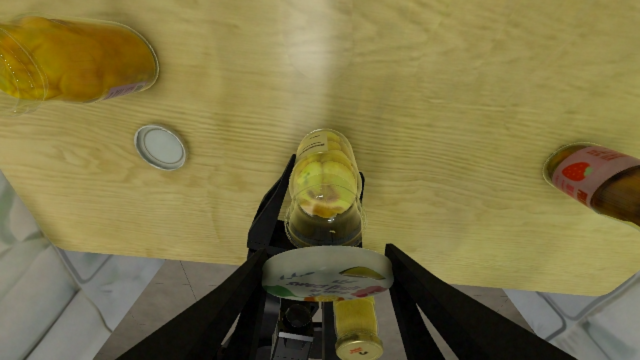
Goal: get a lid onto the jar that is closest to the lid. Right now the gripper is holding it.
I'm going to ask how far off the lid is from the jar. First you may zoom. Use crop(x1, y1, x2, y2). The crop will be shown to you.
crop(180, 70, 470, 360)
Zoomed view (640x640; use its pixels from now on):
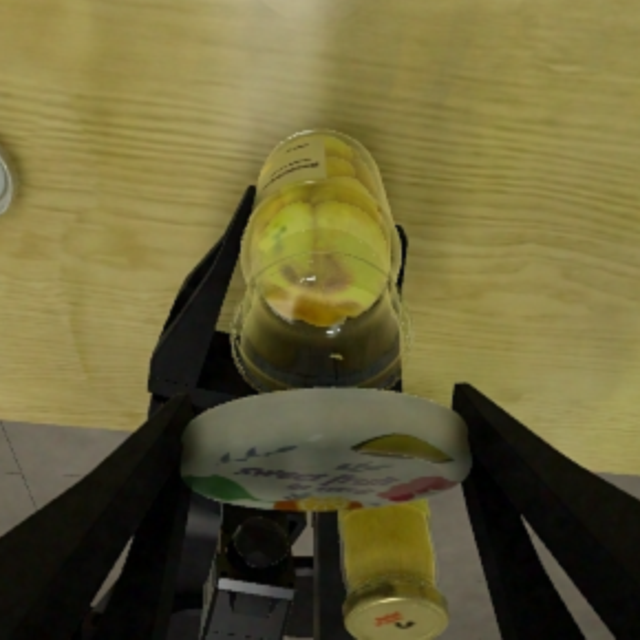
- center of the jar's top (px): [321, 351]
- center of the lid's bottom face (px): [324, 440]
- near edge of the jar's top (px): [320, 275]
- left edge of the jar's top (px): [230, 352]
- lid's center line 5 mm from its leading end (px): [325, 464]
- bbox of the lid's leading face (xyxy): [182, 386, 466, 474]
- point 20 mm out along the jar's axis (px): [322, 405]
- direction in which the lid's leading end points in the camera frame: [-0.02, -0.79, 0.62]
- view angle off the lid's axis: 74°
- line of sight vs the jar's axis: 43°
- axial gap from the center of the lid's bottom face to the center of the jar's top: 39.5 mm
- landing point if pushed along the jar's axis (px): [322, 320]
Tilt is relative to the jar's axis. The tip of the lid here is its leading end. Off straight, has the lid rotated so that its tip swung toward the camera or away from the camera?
Toward the camera
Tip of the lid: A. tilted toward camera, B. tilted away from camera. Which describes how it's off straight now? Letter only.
A
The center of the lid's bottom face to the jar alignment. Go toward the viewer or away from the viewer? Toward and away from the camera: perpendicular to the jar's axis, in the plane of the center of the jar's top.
away
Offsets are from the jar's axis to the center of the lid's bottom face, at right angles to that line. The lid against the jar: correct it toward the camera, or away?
away
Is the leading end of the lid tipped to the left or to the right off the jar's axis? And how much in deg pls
1° left
